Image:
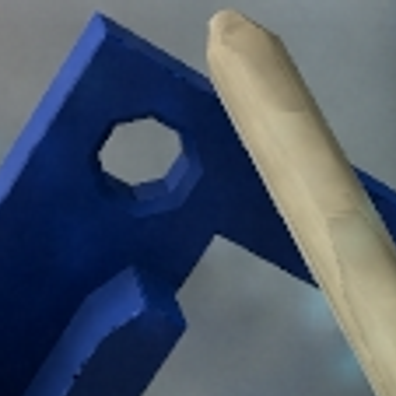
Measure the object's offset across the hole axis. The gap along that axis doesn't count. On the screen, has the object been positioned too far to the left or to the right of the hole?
It has been positioned too far to the right.
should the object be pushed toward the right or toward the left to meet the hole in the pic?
toward the left
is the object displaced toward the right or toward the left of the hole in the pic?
toward the right
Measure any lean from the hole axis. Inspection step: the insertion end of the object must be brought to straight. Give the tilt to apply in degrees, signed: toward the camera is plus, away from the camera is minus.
-27°
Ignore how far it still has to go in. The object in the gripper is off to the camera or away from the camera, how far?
To the camera, 14.1 mm.
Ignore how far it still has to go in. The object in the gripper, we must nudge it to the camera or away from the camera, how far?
Away from the camera, 14.1 mm.
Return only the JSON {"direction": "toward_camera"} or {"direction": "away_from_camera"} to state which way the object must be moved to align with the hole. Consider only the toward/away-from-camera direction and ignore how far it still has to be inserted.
{"direction": "away_from_camera"}
